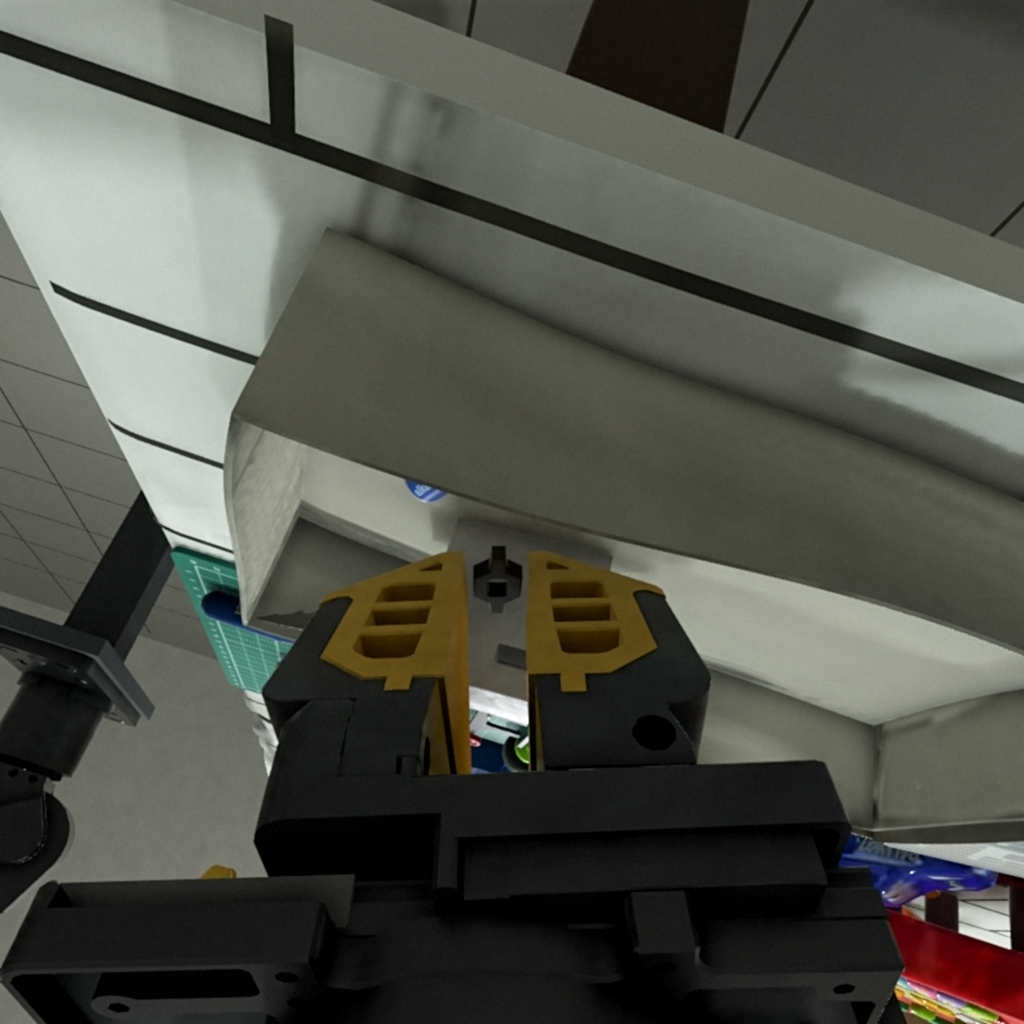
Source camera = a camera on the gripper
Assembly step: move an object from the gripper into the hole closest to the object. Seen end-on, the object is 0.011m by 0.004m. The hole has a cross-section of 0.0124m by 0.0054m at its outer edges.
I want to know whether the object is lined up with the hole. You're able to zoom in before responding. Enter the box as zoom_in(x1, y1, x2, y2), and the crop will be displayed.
zoom_in(390, 530, 590, 730)
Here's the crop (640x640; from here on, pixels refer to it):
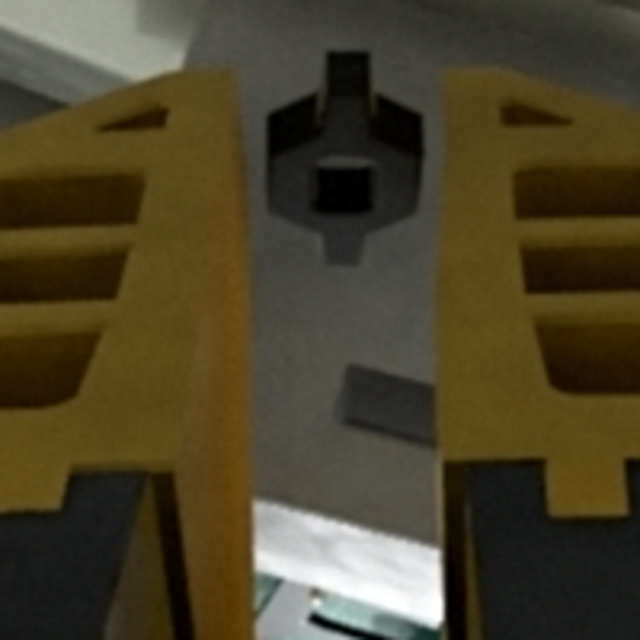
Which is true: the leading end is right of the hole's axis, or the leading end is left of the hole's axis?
Left
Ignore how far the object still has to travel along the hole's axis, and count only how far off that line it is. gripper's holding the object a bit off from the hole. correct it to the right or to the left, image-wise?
to the right
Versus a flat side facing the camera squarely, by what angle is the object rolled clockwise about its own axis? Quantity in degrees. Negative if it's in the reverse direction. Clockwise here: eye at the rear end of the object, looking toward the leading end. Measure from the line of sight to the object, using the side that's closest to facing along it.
-3
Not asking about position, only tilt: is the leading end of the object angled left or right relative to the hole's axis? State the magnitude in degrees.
1° right
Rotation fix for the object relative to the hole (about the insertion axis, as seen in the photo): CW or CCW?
CW
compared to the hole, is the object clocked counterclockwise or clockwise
counterclockwise
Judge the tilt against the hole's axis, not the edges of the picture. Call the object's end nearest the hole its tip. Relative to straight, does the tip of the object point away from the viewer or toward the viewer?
toward
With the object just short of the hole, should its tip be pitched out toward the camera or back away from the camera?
Back away from the camera
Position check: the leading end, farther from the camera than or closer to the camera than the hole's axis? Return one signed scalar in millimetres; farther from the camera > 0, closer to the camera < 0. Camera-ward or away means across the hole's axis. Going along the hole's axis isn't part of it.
2
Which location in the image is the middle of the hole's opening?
[409, 410]
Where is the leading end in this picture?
[340, 246]
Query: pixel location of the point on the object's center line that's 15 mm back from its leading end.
[344, 141]
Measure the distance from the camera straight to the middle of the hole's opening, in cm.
21.8 cm
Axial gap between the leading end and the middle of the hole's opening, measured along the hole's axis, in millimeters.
30 mm
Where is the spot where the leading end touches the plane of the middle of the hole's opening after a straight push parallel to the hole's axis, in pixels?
[332, 379]
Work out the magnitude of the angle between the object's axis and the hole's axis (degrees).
7
